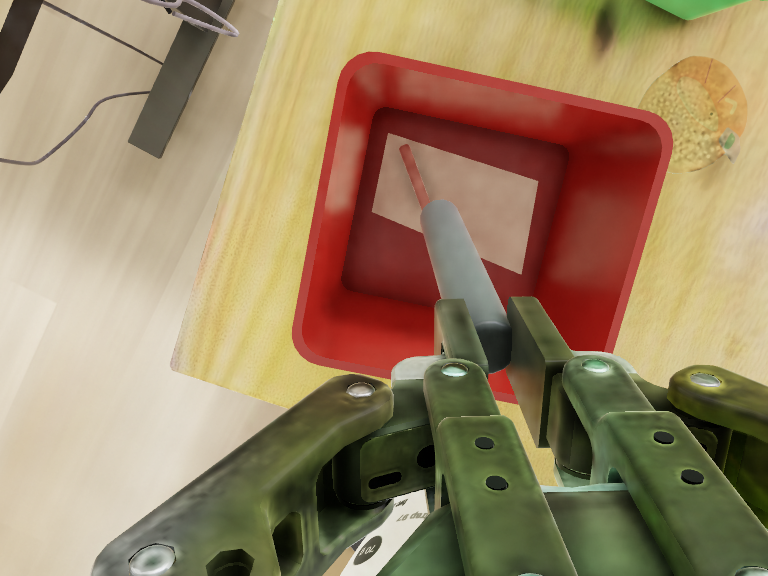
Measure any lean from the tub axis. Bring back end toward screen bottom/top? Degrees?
Toward screen top, 13°
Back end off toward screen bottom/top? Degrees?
Toward screen bottom, 13°
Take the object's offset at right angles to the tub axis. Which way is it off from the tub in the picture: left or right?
Left
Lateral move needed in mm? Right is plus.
16 mm
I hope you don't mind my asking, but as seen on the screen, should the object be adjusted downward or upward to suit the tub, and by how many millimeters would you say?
Downward, 11 mm
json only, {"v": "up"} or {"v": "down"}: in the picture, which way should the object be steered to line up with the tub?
{"v": "down"}
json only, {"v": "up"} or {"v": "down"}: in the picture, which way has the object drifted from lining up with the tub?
{"v": "up"}
